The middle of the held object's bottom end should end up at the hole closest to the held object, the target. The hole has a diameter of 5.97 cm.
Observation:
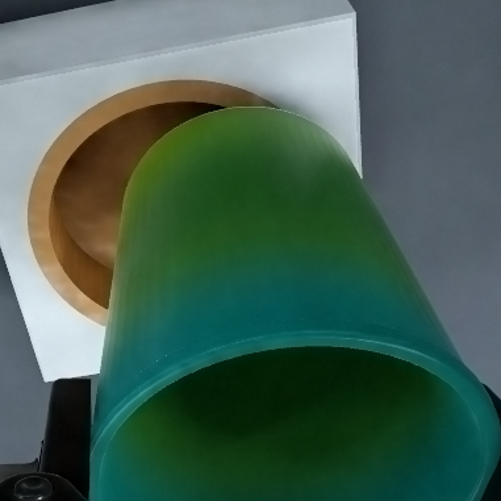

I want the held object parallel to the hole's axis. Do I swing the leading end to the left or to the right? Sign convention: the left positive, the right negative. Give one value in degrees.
2
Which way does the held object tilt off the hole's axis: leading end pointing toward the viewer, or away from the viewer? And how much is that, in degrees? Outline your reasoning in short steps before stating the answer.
If it were straight, the held object would be seen about 32° from end-on
It's seen about 36° from end-on
Its tail end leans 36 - 32 = 4° away from the viewer, so its leading end points toward the viewer
So: 4 deg toward
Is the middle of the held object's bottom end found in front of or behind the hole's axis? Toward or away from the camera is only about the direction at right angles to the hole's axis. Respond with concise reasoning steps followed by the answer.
Leading end at (239, 205), hole at (179, 222)
Gap along the axis ≈ 2.7 mm
Pushed straight in, it lands at (237, 199)
Its miss has a component of 11.6 px toward the viewer
Scale that way ≈ 3.75 px/mm
Offset = 11.6 / 3.75 = 3.1 mm
So: In front
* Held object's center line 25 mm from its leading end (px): (252, 277)
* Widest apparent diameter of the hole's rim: 261 px
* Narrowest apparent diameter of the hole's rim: 222 px
